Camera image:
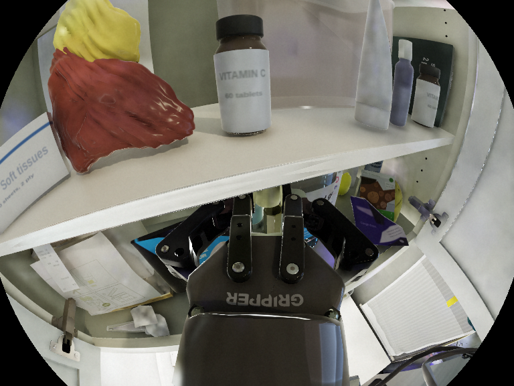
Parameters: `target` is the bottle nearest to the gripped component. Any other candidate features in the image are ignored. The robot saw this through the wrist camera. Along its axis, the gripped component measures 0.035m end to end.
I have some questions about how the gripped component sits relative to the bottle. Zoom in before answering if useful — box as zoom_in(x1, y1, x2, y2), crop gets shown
zoom_in(220, 160, 320, 260)
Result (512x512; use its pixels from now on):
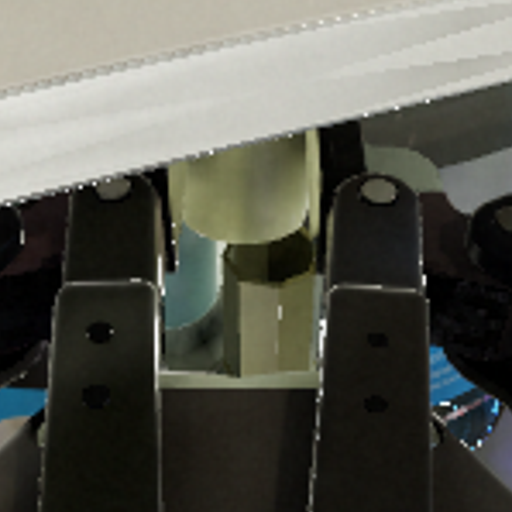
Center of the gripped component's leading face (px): (243, 215)
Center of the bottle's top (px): (272, 252)
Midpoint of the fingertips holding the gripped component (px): (248, 91)
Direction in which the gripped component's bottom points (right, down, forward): [0.01, 0.90, 0.43]
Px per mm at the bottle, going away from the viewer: 3.4
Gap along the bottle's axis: 8.2 mm
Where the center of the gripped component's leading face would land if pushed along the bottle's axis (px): (244, 246)
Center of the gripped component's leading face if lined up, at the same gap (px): (272, 221)
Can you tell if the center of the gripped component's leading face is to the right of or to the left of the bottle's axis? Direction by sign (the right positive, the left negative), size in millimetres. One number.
-5.6
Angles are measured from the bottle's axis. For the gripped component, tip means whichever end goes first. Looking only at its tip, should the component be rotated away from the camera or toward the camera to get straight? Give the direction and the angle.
Away from the camera, 11.6°
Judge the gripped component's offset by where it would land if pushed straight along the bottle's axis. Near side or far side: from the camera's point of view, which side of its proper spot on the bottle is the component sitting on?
Far side
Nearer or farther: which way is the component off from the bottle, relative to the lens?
Farther
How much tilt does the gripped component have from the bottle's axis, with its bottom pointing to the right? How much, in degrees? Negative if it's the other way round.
-1.5
